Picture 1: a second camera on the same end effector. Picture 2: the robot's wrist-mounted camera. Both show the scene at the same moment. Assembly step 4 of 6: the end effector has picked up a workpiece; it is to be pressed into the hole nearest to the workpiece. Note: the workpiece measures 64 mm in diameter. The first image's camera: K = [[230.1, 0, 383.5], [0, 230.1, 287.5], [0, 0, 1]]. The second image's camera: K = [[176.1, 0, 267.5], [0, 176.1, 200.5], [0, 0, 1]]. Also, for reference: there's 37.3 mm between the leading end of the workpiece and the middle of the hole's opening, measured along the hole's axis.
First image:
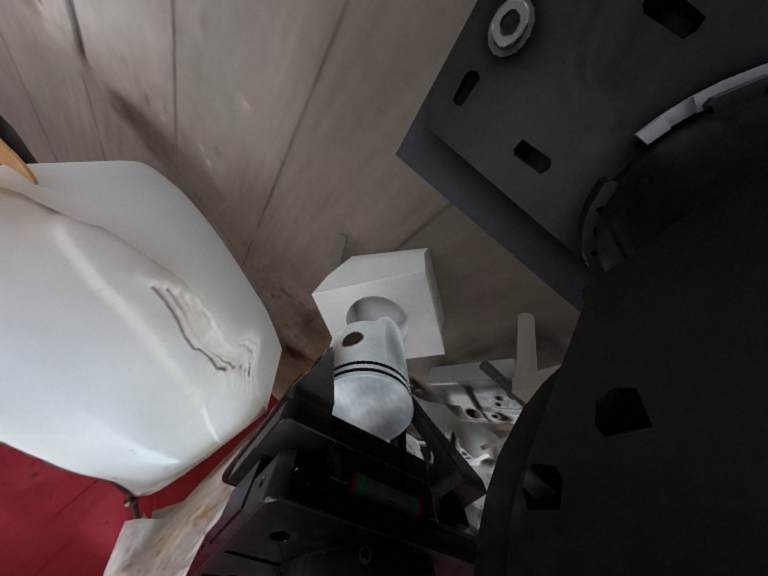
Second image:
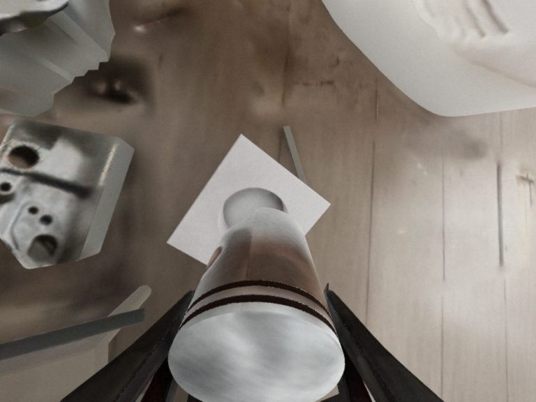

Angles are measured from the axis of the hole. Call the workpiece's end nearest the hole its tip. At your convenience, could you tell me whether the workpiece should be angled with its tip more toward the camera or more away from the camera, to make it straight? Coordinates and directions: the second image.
Away
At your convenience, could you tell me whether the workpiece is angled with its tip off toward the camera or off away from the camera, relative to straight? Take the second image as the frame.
Toward
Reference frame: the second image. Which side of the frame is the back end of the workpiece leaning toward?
Left
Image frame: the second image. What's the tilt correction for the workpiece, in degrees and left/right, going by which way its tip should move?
5.8° left
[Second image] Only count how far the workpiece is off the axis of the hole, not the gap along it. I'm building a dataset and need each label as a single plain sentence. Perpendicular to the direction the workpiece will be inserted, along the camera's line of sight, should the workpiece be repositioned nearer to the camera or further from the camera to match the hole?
It should be repositioned nearer to the camera.
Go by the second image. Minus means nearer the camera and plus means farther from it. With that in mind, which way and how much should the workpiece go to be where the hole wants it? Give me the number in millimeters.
-4.5 mm
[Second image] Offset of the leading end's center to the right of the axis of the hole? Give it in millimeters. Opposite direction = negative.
5.9
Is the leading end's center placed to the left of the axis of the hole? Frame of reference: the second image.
No
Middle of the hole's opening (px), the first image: (376, 323)
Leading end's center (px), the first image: (367, 341)
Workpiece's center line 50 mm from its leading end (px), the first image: (365, 383)
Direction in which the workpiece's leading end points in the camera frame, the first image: [-0.03, -0.41, 0.91]
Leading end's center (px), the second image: (263, 245)
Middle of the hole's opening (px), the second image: (254, 222)
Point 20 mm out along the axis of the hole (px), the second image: (254, 231)
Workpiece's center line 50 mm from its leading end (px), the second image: (259, 307)
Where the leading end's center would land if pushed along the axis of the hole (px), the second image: (260, 226)
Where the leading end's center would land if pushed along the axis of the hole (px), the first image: (374, 318)
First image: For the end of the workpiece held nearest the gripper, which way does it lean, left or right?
right
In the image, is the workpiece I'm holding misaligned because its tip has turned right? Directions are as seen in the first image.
No
